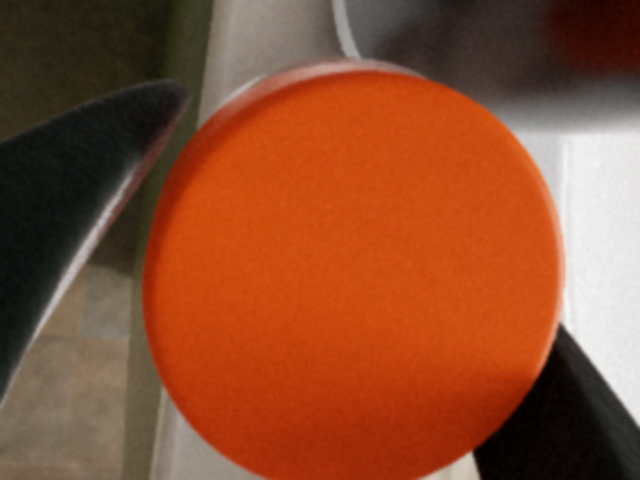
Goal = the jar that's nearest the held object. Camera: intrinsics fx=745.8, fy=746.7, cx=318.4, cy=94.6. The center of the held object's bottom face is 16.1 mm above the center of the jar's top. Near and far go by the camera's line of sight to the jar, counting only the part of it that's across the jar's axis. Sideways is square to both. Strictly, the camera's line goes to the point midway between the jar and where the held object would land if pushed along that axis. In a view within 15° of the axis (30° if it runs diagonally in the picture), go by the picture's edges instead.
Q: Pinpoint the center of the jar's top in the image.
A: [360, 205]
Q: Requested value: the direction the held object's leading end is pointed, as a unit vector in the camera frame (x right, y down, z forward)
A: [-0.16, -0.09, 0.98]
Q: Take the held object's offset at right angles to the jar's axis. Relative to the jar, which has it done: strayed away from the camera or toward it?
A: toward
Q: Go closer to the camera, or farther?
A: Farther.
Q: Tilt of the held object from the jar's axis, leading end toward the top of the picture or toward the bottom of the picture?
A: up
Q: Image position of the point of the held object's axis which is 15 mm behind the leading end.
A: [361, 284]
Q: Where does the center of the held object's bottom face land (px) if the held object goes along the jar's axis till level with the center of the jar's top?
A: [314, 235]
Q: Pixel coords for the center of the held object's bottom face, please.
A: [339, 249]
